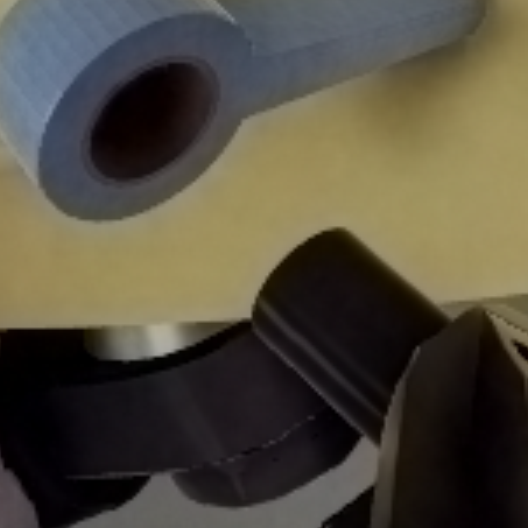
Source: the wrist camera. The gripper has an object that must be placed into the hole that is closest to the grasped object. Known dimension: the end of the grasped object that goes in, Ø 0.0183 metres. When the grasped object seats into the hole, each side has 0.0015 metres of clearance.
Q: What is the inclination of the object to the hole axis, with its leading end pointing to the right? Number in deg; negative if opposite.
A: -3
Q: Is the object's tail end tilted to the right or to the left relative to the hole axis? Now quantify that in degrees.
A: 3° right
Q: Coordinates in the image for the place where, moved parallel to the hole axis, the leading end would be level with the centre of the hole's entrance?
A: (160, 125)
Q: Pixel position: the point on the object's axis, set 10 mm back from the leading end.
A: (355, 329)
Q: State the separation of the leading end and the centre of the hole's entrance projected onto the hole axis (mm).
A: 33.8
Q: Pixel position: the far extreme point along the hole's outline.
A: (180, 154)
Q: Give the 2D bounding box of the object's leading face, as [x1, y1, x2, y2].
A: [248, 225, 353, 334]
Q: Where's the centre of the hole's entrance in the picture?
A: (152, 123)
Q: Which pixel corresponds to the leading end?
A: (302, 280)
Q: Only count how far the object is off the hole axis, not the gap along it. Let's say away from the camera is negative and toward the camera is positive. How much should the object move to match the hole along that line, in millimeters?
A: +1.7 mm
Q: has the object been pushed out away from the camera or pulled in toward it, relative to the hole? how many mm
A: pushed out away from the camera, 1.7 mm
